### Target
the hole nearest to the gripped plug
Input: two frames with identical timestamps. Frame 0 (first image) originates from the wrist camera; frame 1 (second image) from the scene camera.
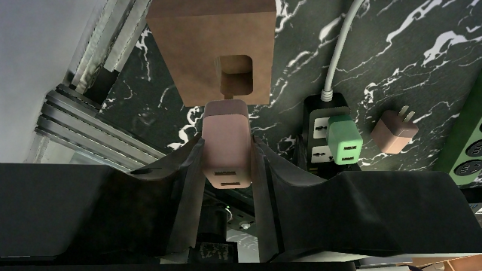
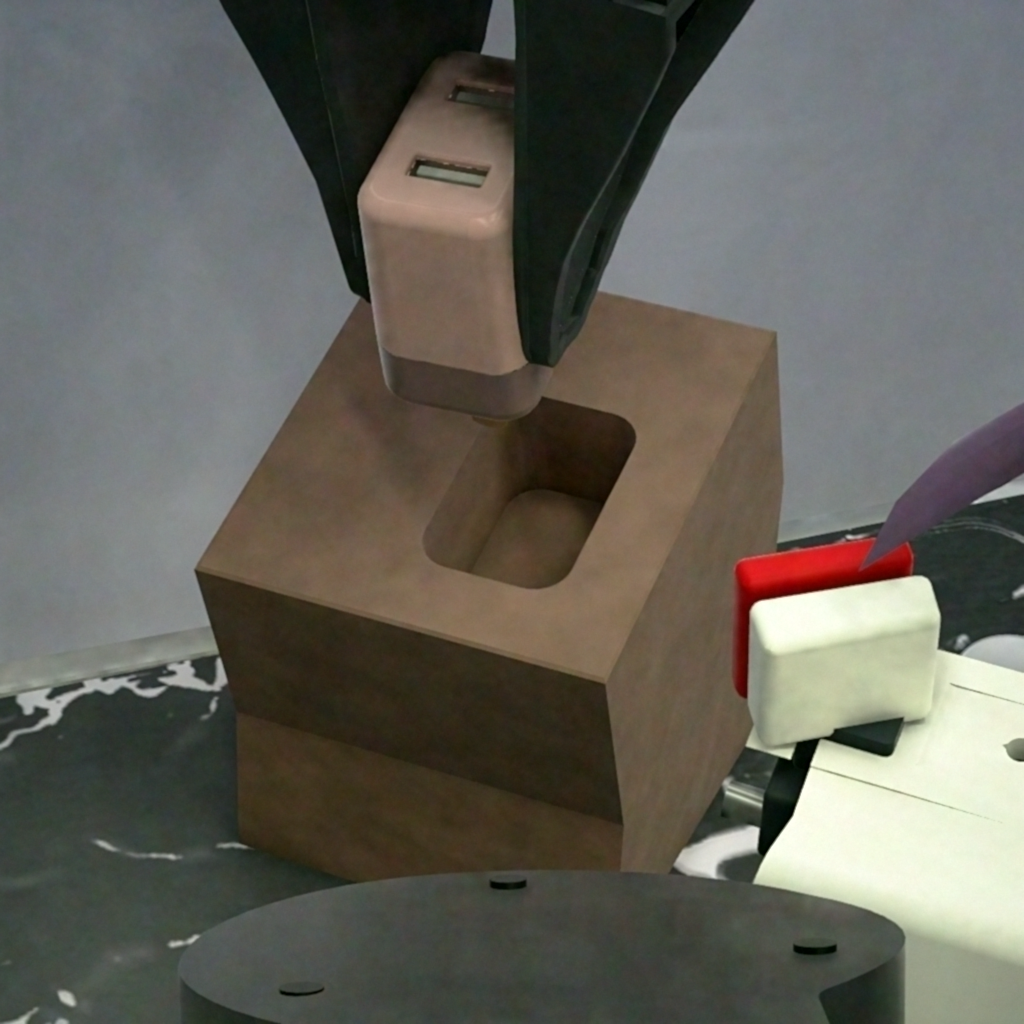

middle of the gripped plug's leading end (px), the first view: (230, 99)
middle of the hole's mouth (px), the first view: (234, 77)
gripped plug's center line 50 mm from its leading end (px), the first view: (228, 162)
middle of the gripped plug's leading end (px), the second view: (503, 398)
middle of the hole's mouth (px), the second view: (530, 488)
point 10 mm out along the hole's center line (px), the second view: (524, 451)
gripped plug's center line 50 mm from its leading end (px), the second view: (474, 184)
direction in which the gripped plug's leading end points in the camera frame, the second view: [0.09, 0.65, 0.75]
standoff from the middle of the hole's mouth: 22.5 mm
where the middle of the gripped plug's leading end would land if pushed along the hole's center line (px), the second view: (516, 483)
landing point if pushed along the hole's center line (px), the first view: (231, 77)
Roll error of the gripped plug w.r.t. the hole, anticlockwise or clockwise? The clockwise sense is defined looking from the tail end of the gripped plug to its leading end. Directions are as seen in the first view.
anticlockwise
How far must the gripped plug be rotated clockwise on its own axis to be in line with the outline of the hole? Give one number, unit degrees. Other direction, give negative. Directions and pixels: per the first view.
4
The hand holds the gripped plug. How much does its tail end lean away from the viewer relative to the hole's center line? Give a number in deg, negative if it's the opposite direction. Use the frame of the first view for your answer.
-1
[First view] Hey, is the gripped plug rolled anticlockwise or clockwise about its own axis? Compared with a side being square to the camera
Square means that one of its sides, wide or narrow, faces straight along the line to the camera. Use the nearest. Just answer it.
anticlockwise
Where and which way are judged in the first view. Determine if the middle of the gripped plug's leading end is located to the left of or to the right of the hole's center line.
left
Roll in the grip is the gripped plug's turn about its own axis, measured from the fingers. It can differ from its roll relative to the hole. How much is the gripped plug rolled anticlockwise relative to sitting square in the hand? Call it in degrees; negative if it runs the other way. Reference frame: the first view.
9
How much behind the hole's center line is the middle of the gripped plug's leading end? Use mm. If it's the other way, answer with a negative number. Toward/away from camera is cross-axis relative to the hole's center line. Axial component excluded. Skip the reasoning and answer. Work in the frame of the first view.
-0.1
